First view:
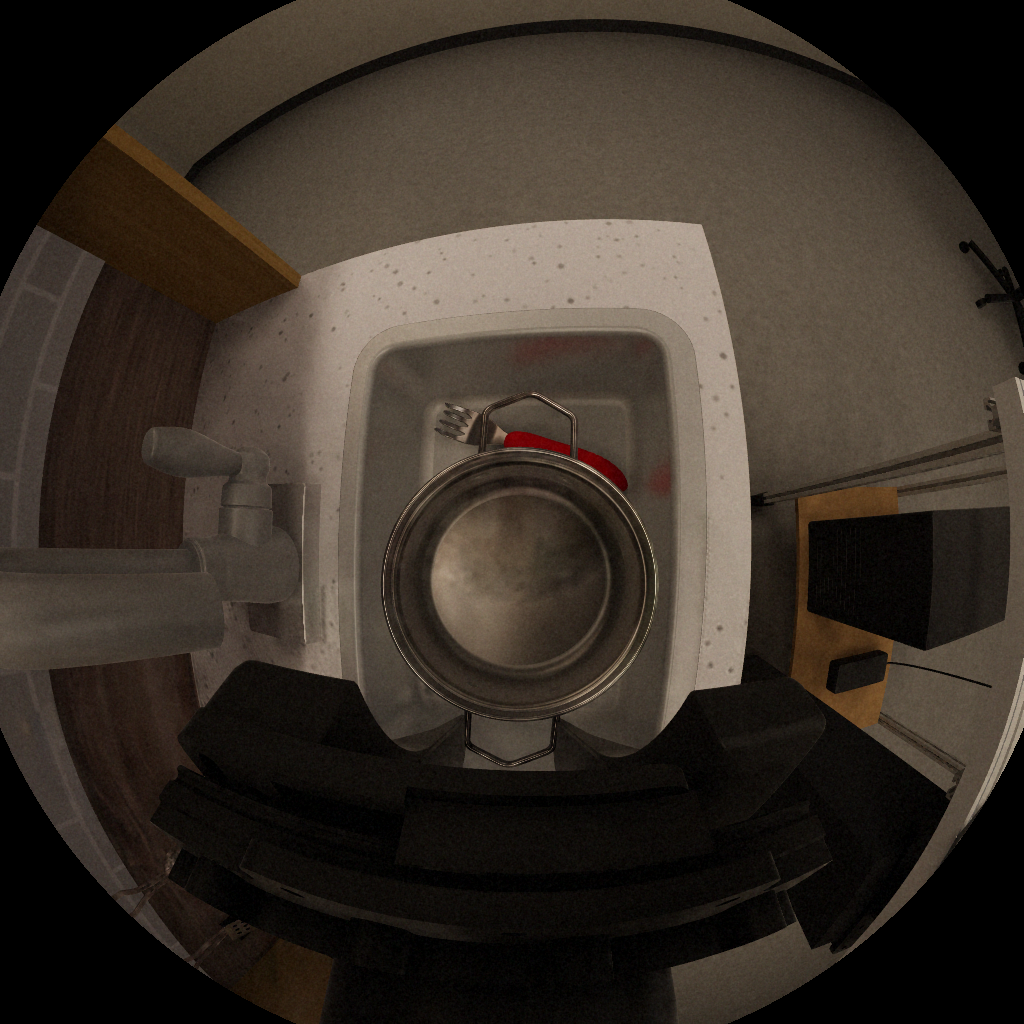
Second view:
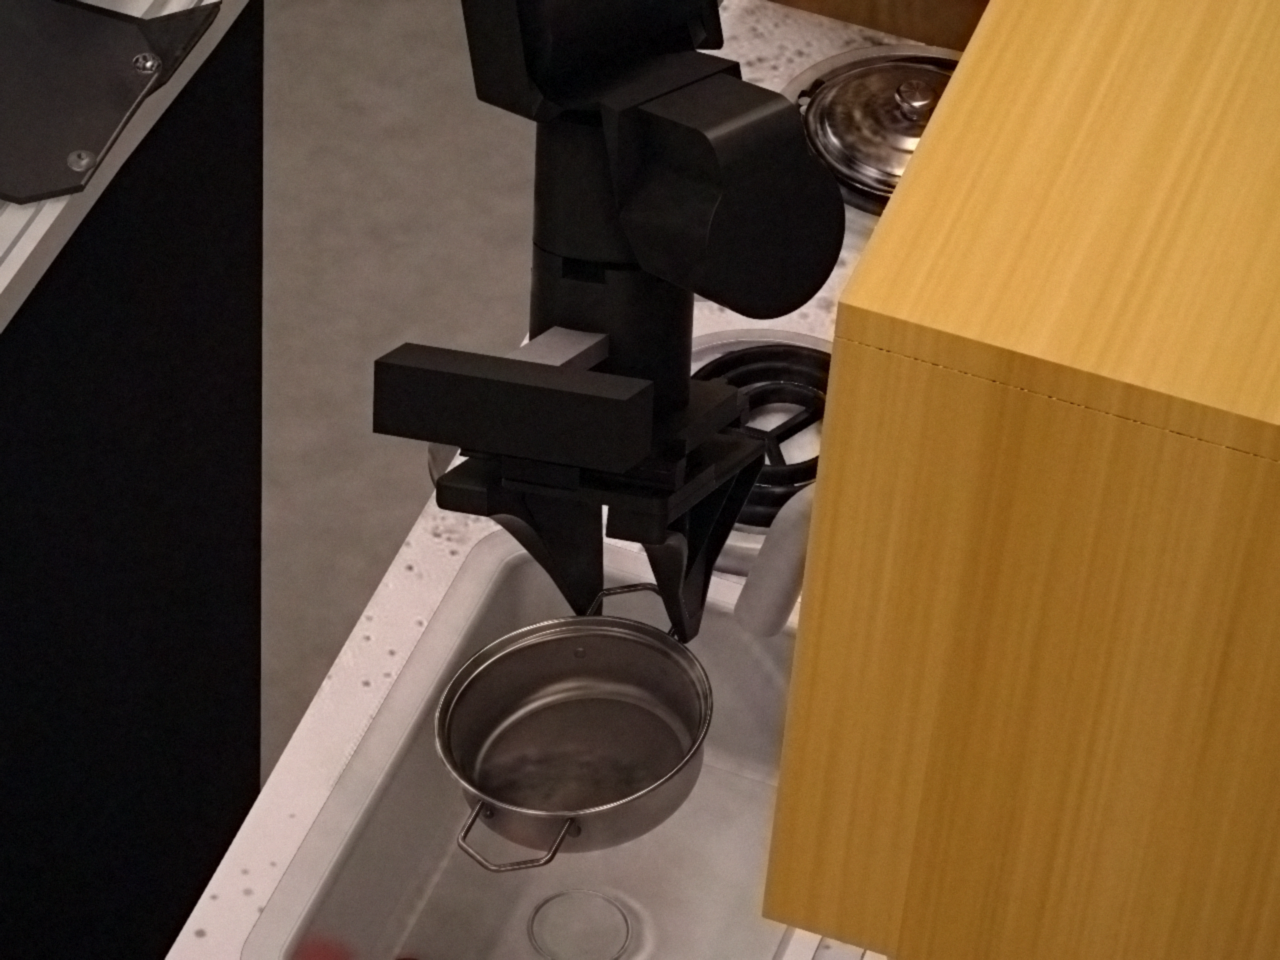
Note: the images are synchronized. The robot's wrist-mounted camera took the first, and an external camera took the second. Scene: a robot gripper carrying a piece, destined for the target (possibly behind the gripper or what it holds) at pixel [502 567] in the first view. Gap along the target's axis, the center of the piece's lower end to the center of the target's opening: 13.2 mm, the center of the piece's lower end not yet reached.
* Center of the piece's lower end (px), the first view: (519, 581)
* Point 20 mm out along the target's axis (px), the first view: (491, 571)
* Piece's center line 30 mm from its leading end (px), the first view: (520, 589)
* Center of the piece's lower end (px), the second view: (583, 771)
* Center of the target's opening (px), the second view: (603, 814)
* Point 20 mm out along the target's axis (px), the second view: (607, 776)
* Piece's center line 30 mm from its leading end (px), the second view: (572, 713)
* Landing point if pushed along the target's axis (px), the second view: (581, 796)
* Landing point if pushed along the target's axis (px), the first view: (524, 578)
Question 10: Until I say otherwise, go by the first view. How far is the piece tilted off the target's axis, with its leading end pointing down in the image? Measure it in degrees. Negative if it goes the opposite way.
1.7
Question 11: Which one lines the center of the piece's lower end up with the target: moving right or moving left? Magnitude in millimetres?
Left, 10 mm
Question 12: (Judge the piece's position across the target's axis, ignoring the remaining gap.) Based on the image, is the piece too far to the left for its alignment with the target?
No
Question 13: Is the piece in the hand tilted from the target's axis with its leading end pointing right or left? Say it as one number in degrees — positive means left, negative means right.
10.3
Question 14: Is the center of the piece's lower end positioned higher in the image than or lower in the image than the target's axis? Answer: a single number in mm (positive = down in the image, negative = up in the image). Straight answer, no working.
5
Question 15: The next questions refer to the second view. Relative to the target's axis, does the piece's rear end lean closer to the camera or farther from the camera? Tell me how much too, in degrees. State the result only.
Farther, 1.2°
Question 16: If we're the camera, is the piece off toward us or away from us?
away from us
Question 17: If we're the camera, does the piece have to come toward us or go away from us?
toward us
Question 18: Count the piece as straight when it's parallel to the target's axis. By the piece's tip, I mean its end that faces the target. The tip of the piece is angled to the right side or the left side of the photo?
It is angled to the right side.
